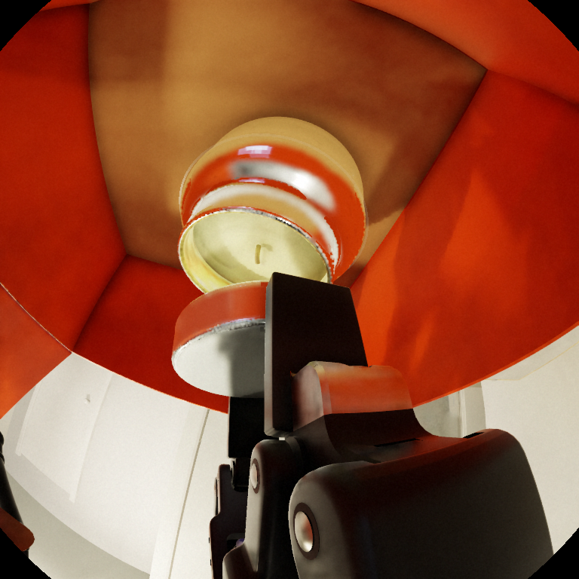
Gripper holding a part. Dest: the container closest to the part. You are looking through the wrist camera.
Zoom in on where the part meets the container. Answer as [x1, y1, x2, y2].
[140, 170, 470, 500]
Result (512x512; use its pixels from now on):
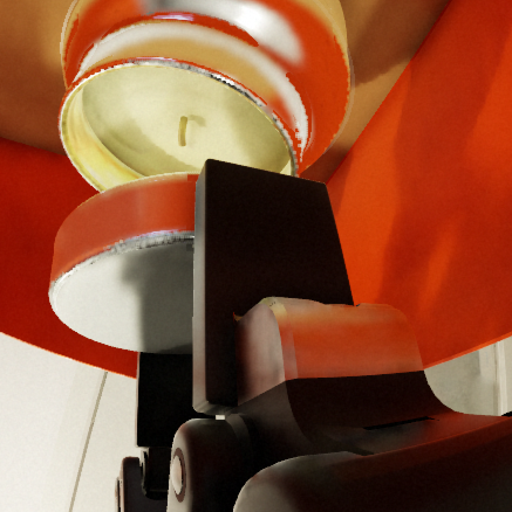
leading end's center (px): (192, 261)
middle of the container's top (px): (172, 164)
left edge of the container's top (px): (55, 130)
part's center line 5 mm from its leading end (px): (193, 280)
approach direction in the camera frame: [0.17, -0.79, 0.59]
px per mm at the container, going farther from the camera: 2.6
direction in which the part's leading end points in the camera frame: [-0.11, -0.76, 0.64]
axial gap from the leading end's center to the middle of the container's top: 16.8 mm
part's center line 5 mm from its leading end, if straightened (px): (187, 280)
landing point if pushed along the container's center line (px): (206, 203)
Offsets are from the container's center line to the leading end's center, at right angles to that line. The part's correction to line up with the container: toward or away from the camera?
Toward
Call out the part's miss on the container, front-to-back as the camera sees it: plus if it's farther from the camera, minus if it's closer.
+11.7 mm
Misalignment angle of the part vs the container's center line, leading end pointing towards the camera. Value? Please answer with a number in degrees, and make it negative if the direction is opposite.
-6.8
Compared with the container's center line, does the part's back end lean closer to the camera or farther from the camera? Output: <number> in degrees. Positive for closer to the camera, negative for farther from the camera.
6.8
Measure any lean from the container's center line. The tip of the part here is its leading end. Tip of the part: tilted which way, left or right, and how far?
15.0° to the left
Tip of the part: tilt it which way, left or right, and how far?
15.0° to the right
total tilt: 16.5 degrees
